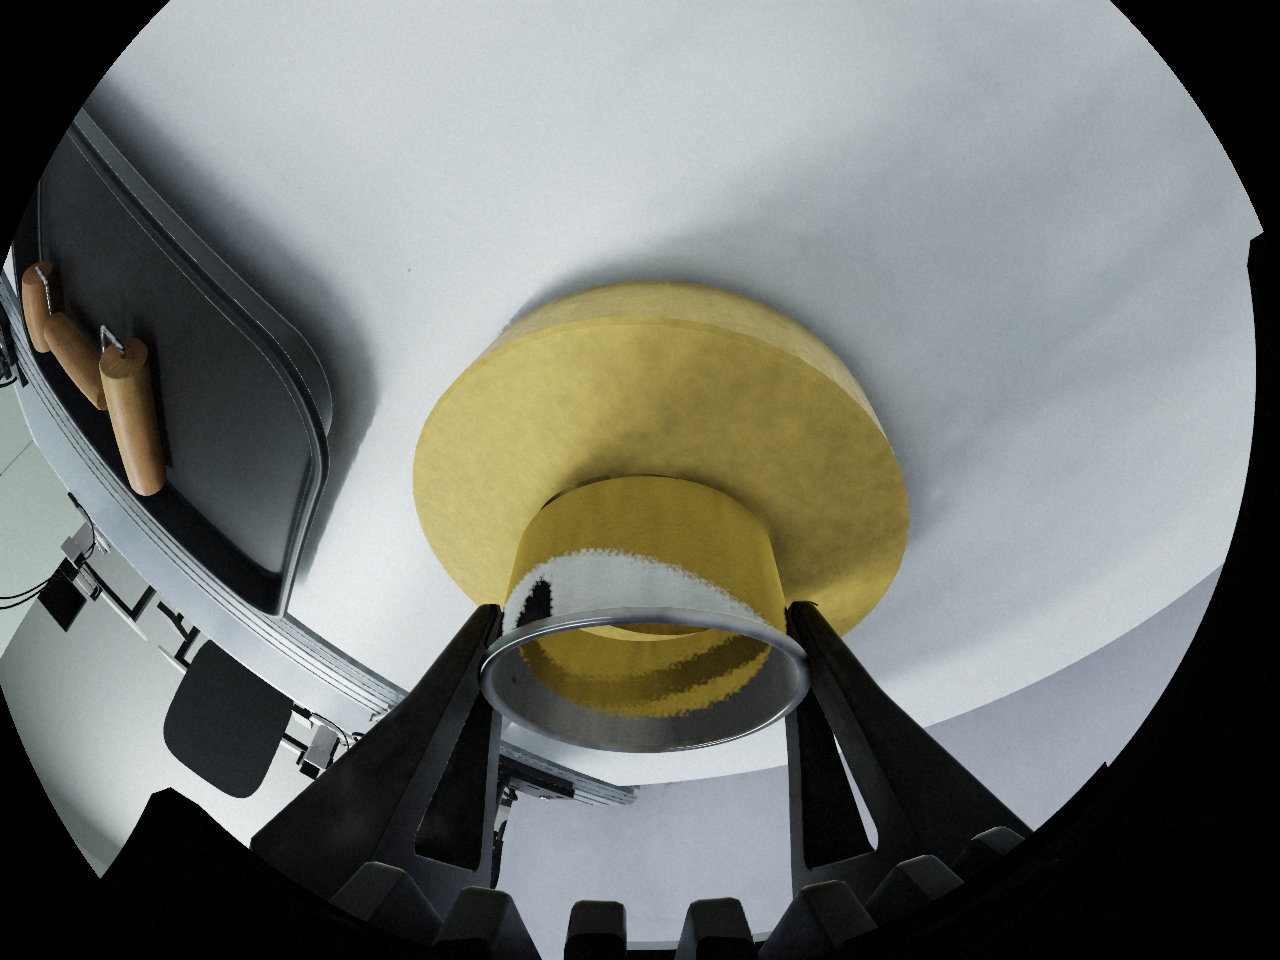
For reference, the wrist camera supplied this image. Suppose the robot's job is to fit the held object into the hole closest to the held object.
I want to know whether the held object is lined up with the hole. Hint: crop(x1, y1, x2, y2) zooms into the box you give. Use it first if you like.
crop(310, 360, 760, 810)
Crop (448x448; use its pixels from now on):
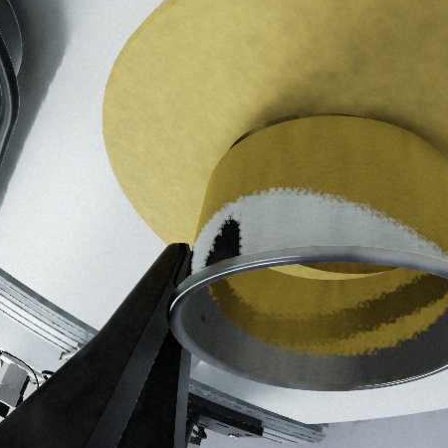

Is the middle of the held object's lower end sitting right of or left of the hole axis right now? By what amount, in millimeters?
0.7 mm left

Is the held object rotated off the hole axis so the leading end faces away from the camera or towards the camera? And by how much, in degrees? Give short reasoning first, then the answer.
Leading end at (333, 215)
30 mm back along its center line: (333, 321)
If it were straight, that would be at (314, 320)
The difference has a component of 1.3 px towards the camera
At about 1.88 px/mm, that's 1.3 / 1.88 = 0.7 mm
Its rear end leans asin(0.7 / 30) = 1° that way, so its leading end points away from the camera
Final answer: 1 degree away

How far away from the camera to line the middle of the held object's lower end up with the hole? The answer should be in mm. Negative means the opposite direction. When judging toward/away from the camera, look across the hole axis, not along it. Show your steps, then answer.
Leading end at (333, 215), hole at (336, 209)
Gap along the axis ≈ 5.4 mm
Pushed straight in, it lands at (336, 199)
Its miss has a component of 9.3 px towards the camera
Scale that way ≈ 2.36 px/mm
Offset = 9.3 / 2.36 = 3.9 mm
Final answer: 3.9

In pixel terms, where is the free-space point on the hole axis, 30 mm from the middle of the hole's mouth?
(319, 307)
